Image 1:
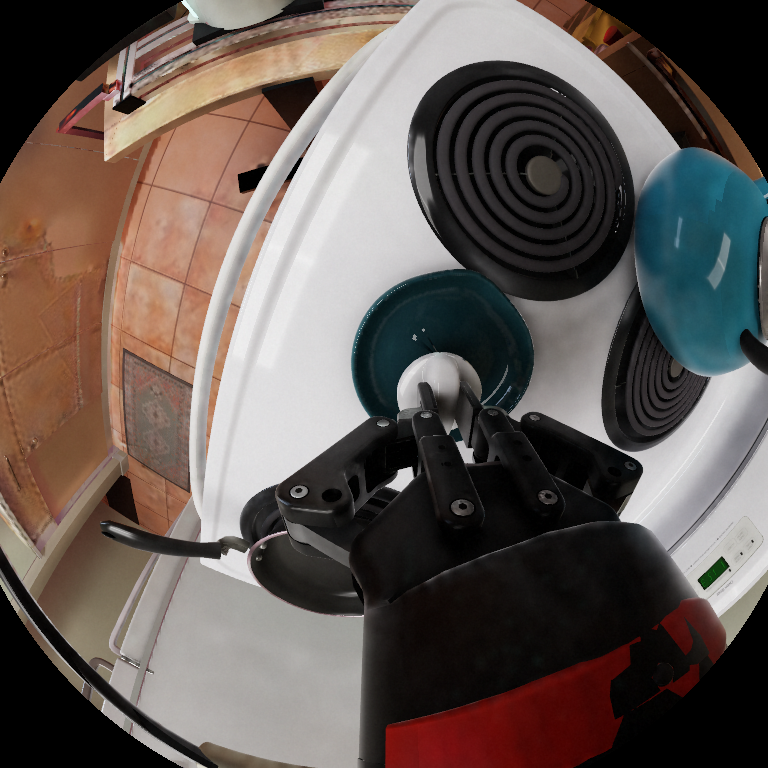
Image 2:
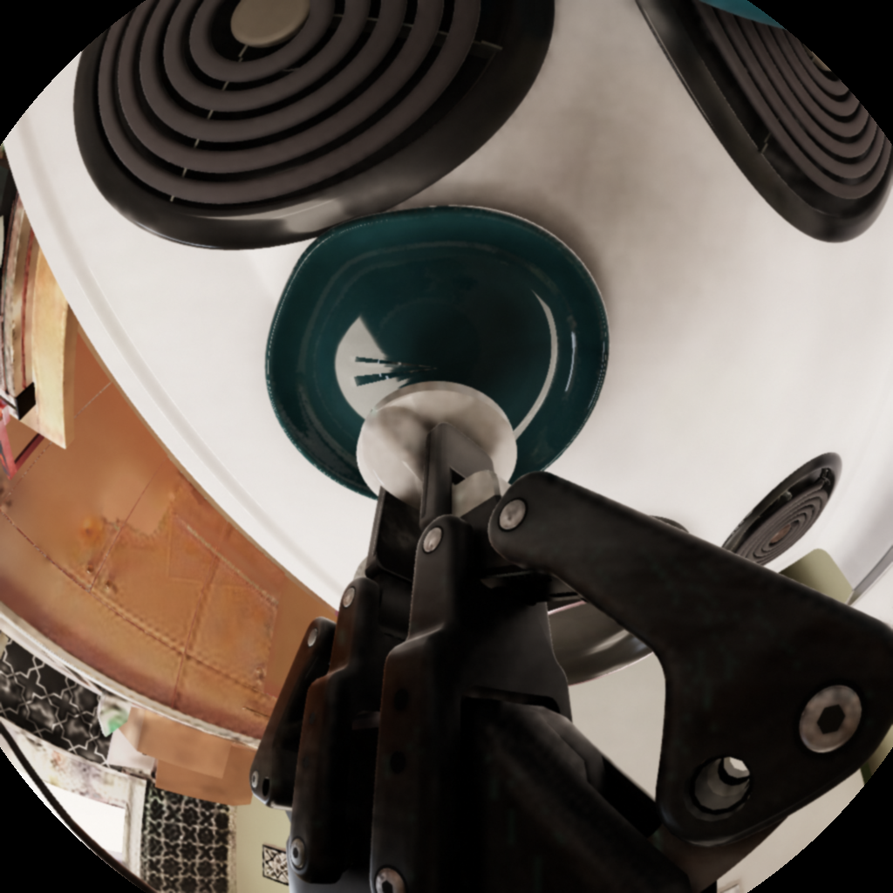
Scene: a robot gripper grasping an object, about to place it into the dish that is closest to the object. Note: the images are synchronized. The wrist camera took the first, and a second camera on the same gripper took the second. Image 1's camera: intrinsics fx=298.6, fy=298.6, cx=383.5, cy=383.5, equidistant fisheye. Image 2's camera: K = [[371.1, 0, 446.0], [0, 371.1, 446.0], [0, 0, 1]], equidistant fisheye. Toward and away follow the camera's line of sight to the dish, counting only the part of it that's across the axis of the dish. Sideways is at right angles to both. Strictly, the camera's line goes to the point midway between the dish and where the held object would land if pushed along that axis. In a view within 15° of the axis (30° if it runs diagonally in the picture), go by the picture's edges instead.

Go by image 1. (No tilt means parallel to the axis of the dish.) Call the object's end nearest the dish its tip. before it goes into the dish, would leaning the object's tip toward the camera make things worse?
no
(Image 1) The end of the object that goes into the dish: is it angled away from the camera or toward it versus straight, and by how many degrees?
Away from the camera, 3°
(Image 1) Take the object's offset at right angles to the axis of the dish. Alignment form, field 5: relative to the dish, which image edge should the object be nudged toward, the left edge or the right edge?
Right edge
